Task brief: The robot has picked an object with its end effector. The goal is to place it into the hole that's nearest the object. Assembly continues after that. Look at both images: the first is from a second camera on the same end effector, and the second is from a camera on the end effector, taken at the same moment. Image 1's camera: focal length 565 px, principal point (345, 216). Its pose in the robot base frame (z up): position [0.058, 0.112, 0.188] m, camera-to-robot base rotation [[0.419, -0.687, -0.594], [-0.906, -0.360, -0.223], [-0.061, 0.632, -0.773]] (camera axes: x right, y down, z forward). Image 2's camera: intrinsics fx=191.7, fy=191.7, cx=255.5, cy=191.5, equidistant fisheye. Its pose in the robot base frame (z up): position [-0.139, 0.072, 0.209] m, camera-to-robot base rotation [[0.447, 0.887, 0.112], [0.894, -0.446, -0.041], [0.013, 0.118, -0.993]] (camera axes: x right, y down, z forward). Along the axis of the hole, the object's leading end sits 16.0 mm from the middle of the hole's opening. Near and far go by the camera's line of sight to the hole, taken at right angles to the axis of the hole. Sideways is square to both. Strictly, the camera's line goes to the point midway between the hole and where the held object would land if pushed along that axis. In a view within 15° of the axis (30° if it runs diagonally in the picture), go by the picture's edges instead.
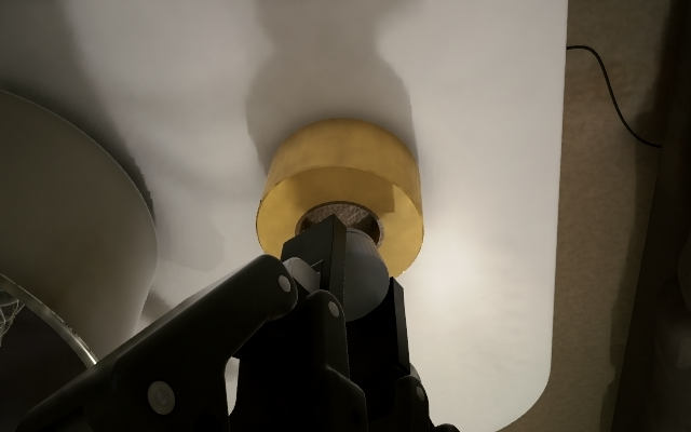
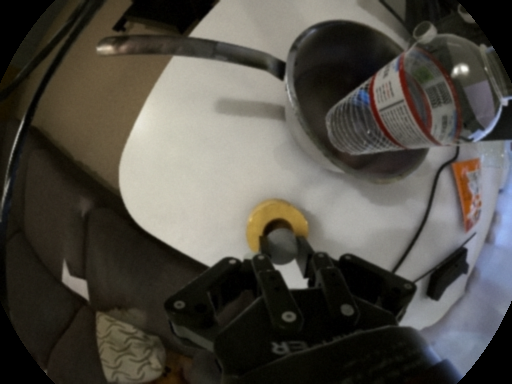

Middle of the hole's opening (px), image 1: (339, 234)
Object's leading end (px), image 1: (337, 263)
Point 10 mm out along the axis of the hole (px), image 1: (337, 253)
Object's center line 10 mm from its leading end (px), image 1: (343, 279)
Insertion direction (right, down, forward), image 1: [0.06, -0.63, 0.77]
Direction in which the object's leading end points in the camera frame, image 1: [-0.20, -0.45, 0.87]
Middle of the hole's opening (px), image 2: (278, 234)
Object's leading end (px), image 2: (280, 241)
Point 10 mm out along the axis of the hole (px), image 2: (279, 238)
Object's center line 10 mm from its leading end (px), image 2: (281, 248)
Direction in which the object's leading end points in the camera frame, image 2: [-0.01, -0.44, 0.90]
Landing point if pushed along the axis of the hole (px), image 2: (278, 235)
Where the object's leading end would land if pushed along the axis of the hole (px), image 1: (340, 233)
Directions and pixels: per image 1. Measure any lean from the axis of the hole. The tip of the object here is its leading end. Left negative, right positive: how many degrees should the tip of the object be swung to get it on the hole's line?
14°
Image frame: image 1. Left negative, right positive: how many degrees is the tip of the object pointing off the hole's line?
-14°
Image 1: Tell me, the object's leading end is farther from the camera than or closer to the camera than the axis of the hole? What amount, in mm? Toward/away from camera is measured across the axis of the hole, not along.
0.9 mm closer
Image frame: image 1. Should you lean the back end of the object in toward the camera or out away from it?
away
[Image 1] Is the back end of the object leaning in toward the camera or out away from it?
toward
